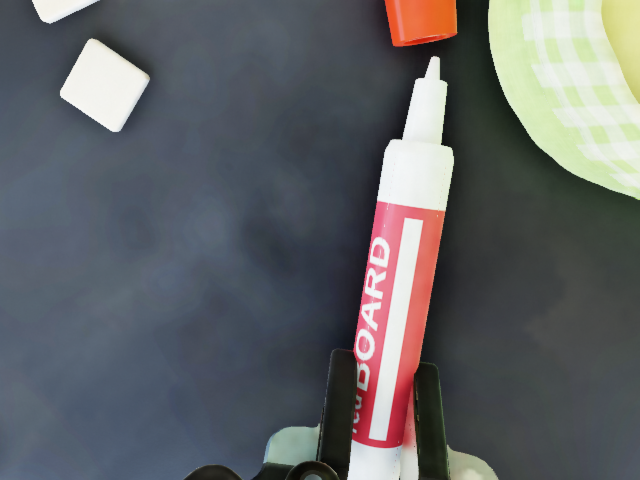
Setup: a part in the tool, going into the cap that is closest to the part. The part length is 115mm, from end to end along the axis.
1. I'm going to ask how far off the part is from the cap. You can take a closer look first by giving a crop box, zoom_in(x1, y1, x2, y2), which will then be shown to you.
zoom_in(330, 10, 530, 210)
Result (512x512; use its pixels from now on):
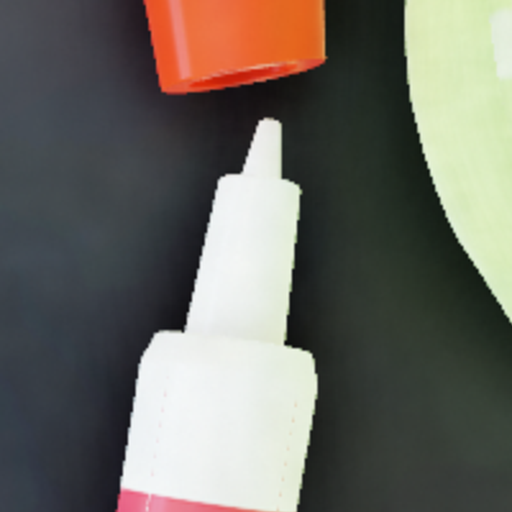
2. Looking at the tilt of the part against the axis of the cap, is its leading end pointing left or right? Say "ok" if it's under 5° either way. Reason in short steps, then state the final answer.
Leading end at (270, 120)
30 mm back along its center line: (220, 420)
If it were straight, that would be at (303, 418)
The difference has a component of 81.5 px left
At about 9.92 px/mm, that's 81.5 / 9.92 = 8.2 mm
Its back end leans asin(8.2 / 30) = 16° that way, so its leading end points right
=> right
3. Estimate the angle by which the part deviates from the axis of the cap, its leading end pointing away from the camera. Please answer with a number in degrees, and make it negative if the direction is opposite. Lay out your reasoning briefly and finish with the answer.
If it were straight, the part would be seen about 86° from end-on
It's seen about 78° from end-on
Its back end leans 86 - 78 = 8° toward the camera, so its leading end points away from the camera
=> 8
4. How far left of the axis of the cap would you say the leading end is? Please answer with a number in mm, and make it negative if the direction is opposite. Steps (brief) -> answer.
Leading end at (270, 120), cap at (242, 76)
Gap along the axis ≈ 4.6 mm
Pushed straight in, it lands at (264, 72)
Its miss has a component of 22.8 px right
Scale that way ≈ 10.39 px/mm
Offset = 22.8 / 10.39 = 2.2 mm
=> -2.2
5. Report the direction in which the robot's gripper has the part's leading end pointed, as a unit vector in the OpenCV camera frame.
[0.14, -0.98, -0.12]
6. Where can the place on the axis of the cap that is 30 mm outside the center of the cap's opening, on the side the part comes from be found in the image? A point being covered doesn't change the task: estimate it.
(276, 377)
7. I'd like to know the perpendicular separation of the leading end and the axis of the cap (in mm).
2.2 mm
